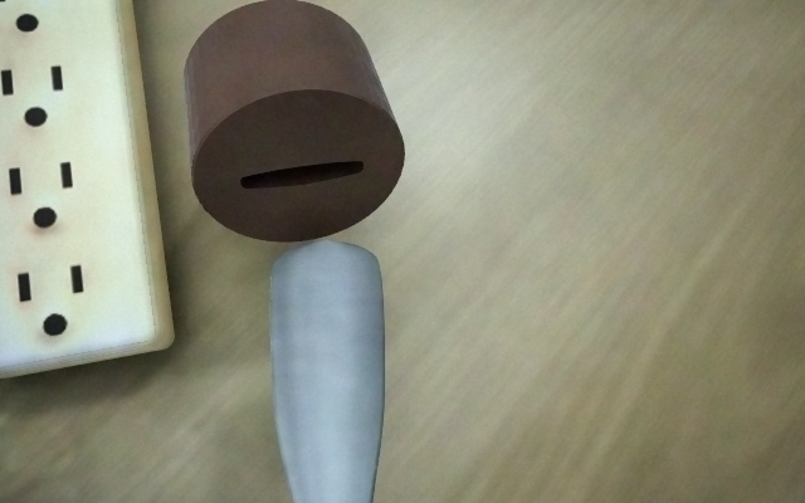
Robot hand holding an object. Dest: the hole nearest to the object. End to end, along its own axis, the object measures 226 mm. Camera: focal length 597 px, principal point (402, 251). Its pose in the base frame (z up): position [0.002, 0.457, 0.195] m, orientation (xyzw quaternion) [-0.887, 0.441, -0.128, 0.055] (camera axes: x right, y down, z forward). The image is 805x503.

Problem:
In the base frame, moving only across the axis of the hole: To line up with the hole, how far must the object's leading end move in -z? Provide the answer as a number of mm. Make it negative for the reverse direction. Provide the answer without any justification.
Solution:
-9.3

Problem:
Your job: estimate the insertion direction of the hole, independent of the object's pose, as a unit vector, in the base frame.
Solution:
[0.60, 0.67, -0.43]

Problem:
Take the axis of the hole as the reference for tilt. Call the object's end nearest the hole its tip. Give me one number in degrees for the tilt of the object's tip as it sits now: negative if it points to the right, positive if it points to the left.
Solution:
-10°

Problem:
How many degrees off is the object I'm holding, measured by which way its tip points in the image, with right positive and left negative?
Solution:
10°

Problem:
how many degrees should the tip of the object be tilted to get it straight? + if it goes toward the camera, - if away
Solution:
+2°

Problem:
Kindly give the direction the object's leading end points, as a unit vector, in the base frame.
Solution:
[0.72, 0.54, -0.44]

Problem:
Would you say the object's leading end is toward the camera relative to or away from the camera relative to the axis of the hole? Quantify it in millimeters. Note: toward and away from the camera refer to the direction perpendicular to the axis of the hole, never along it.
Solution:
away, 10.6 mm

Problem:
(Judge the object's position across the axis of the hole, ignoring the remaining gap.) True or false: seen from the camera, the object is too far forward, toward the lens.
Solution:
False

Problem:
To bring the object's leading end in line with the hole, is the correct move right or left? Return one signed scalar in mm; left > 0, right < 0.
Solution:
1.4

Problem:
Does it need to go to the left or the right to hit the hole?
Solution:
left

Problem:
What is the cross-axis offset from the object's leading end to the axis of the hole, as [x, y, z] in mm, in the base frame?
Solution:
[1.1, 5.1, 9.3]

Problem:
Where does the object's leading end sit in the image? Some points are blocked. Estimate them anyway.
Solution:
(326, 242)

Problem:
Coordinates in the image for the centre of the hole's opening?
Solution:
(303, 175)

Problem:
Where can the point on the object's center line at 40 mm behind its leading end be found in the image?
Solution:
(328, 419)

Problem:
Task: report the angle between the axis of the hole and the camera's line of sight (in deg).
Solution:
46°

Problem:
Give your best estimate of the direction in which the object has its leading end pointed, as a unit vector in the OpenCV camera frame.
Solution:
[-0.09, -0.79, 0.61]

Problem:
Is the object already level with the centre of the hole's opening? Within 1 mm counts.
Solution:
no

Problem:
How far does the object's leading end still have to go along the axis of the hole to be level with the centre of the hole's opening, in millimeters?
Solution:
10.6 mm

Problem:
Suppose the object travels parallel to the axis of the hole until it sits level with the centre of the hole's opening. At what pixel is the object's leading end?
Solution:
(317, 206)

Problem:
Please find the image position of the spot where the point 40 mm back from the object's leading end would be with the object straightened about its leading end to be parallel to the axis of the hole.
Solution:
(369, 414)

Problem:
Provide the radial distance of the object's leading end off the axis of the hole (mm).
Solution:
10.7 mm
